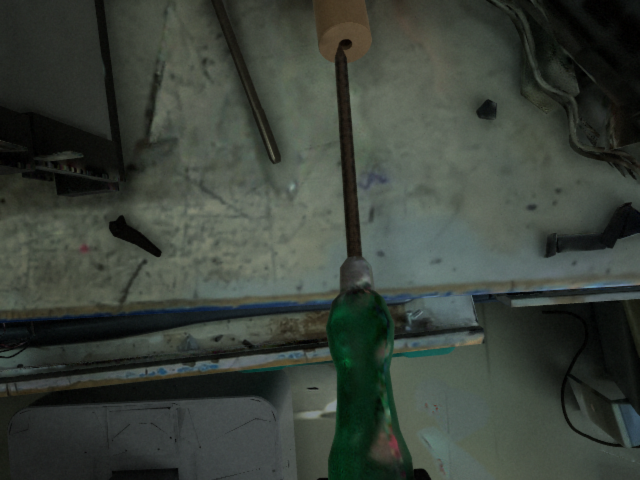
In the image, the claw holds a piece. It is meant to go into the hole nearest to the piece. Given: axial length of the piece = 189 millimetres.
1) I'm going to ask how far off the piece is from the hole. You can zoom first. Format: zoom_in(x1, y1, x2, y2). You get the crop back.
zoom_in(280, 0, 390, 110)
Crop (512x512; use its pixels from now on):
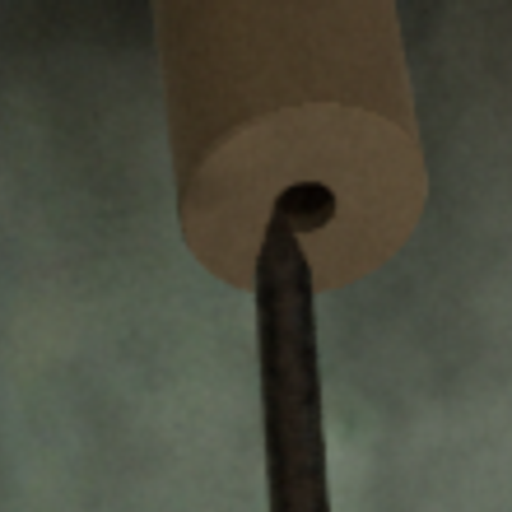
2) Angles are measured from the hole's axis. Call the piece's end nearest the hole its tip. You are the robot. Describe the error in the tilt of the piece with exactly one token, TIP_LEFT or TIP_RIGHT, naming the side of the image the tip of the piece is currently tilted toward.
TIP_RIGHT
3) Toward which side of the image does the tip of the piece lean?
Right
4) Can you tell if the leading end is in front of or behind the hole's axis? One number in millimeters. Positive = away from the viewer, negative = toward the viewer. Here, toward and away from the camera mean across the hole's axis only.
-5
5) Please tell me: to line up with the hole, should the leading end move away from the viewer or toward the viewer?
away
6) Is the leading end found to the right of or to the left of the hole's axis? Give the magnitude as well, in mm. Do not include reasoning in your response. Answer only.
2 mm left
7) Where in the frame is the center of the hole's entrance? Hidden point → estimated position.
[303, 208]
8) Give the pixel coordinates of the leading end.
[278, 219]
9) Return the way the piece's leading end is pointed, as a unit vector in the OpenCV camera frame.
[-0.04, -0.93, 0.38]
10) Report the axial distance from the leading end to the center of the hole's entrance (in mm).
5
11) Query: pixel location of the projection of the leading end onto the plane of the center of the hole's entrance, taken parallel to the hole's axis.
[271, 174]
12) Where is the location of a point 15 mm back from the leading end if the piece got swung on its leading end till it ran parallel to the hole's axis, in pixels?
[299, 359]
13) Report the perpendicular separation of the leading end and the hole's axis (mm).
5
